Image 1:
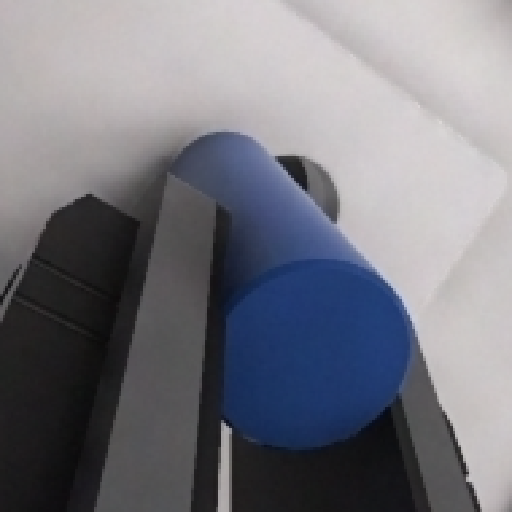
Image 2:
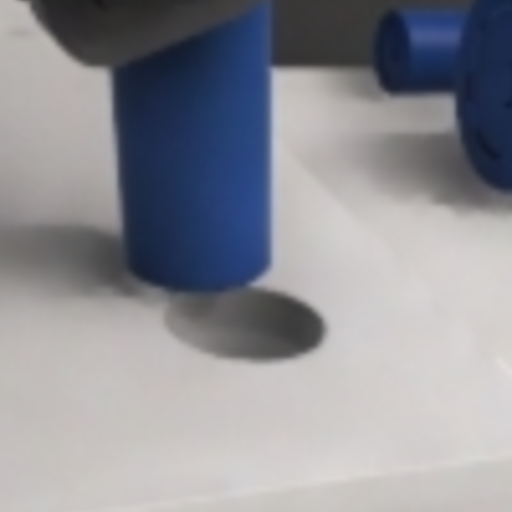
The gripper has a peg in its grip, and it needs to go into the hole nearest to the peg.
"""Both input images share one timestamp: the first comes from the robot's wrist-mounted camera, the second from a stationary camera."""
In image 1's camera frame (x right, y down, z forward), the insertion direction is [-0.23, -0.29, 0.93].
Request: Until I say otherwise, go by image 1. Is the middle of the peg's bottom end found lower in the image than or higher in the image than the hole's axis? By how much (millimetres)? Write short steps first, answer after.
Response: Leading end at (223, 186), hole at (284, 212)
Gap along the axis ≈ 1.5 mm
Pushed straight in, it lands at (221, 184)
Its miss has a component of 31.5 px toward the top of the picture
Scale that way ≈ 6.52 px/mm
Offset = 31.5 / 6.52 = 4.8 mm
Final answer: 4.8 mm higher

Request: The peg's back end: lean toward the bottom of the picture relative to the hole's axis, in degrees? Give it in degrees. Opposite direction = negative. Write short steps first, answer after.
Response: Leading end at (223, 186)
30 mm back along its center line: (262, 265)
If it were straight, that would be at (288, 252)
The difference has a component of 11.8 px toward the bottom of the picture
At about 9.33 px/mm, that's 11.8 / 9.33 = 1.3 mm
Its back end leans asin(1.3 / 30) = 2° that way, so its leading end points toward the top of the picture
Final answer: +2
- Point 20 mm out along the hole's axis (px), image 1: (334, 254)
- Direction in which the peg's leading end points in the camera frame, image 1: [-0.14, -0.33, 0.93]
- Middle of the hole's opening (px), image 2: (244, 320)
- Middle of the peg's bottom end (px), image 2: (198, 263)
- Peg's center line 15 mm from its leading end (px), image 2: (193, 127)
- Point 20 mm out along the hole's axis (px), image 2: (260, 134)
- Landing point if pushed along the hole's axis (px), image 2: (197, 276)

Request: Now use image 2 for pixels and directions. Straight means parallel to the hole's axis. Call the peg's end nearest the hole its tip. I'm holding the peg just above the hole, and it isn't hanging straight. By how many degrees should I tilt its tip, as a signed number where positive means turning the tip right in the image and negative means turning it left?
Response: -6°

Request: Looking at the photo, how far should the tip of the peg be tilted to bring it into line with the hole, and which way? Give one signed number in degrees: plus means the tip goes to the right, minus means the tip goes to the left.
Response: -6°

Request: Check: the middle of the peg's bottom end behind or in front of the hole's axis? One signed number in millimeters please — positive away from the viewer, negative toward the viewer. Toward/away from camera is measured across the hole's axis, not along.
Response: +9.6

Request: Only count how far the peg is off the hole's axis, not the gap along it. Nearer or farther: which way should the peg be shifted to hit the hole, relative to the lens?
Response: Nearer
